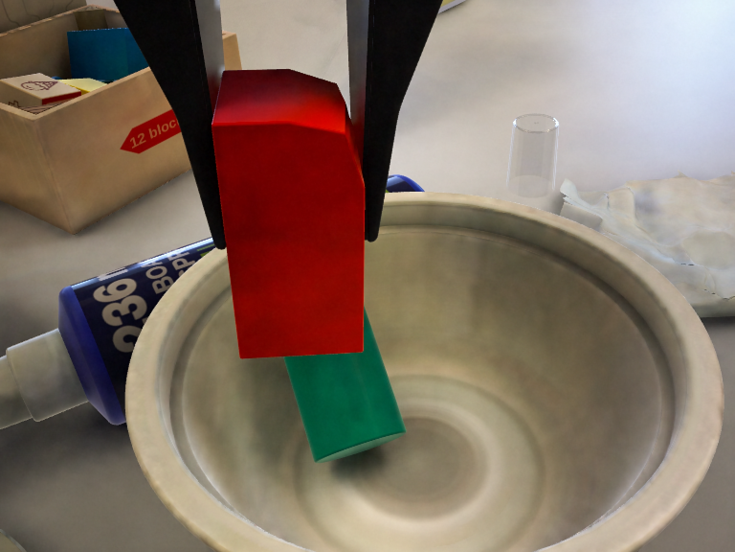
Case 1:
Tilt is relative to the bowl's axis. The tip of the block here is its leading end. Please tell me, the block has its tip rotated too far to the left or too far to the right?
Too far to the left.
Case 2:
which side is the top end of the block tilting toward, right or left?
right
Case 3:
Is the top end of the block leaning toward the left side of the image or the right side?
Right side
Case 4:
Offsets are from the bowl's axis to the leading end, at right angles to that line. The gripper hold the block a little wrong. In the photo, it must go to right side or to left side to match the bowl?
Right side
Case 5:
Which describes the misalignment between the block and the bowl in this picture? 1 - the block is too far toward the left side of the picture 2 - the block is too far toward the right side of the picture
1
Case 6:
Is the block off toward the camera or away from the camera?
toward the camera
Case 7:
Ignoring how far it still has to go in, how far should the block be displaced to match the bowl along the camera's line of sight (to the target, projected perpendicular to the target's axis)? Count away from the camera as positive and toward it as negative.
+8.0 mm
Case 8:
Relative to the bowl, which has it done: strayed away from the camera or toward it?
toward
